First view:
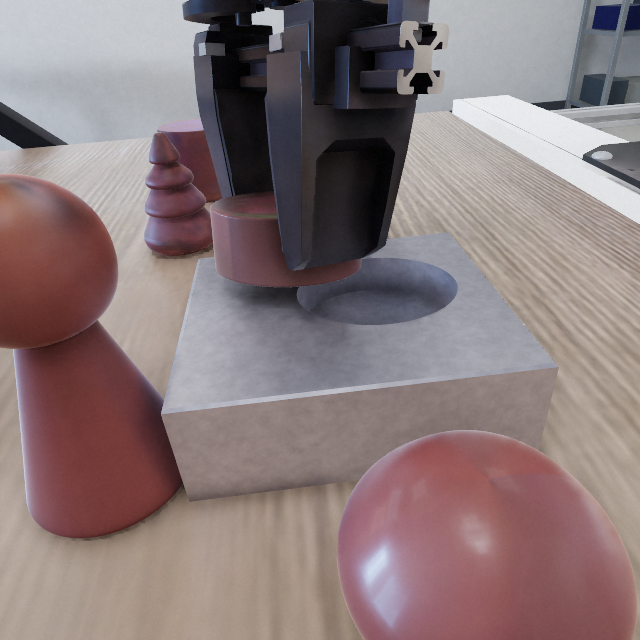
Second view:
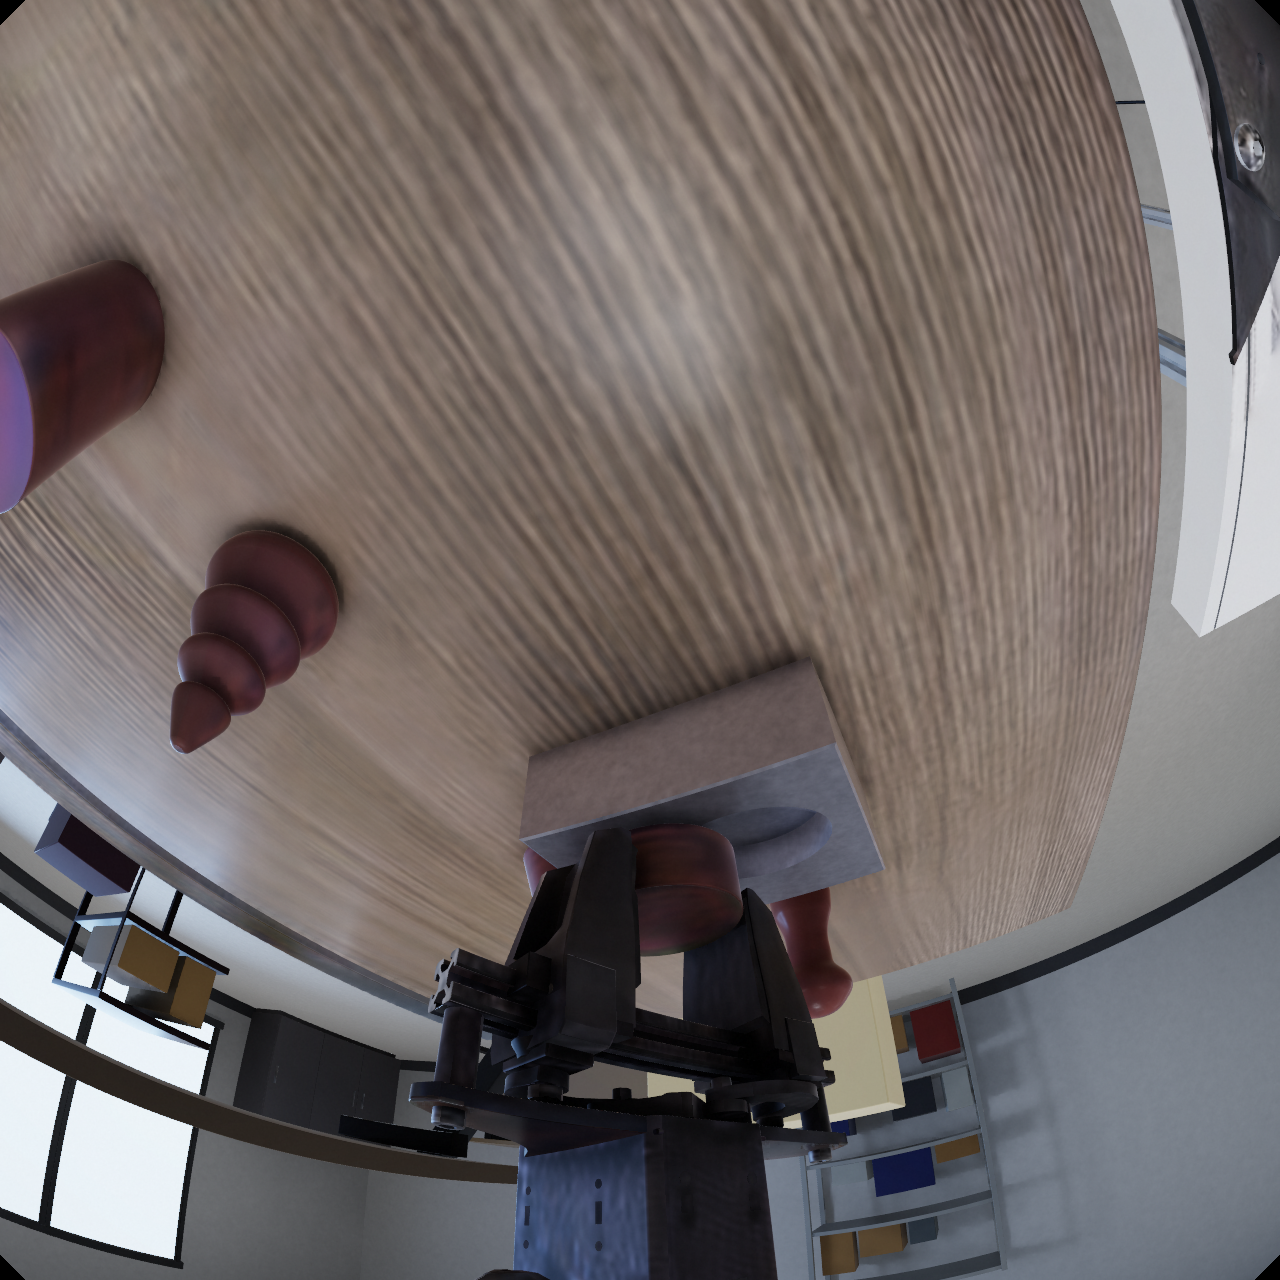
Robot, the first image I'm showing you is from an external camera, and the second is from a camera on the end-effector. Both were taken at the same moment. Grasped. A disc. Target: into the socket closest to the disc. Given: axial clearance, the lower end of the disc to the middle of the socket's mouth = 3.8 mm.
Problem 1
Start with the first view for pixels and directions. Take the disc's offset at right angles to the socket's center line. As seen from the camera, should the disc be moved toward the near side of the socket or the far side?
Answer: near
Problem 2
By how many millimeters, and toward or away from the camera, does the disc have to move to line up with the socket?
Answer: 8.3 mm toward the camera.
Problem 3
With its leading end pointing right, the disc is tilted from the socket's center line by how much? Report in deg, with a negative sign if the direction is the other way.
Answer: -3
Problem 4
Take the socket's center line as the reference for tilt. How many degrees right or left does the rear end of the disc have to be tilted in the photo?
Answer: 3° left.
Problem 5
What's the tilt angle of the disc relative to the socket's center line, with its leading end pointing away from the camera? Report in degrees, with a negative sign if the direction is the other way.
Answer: -7
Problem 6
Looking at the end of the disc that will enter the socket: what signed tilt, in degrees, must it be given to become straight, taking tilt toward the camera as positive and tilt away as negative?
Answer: -7°
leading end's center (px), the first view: (289, 267)
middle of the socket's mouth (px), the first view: (376, 287)
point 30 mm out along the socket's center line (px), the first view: (375, 178)
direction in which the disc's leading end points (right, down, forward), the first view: [0.01, 0.90, 0.43]
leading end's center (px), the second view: (656, 865)
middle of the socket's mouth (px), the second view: (751, 846)
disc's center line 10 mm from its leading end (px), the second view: (657, 897)
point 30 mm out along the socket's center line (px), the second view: (765, 952)
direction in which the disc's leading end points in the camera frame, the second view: [-0.02, -0.55, 0.84]
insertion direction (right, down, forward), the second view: [-0.01, -0.65, 0.76]
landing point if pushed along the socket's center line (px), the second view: (655, 852)
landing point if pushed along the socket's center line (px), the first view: (290, 278)
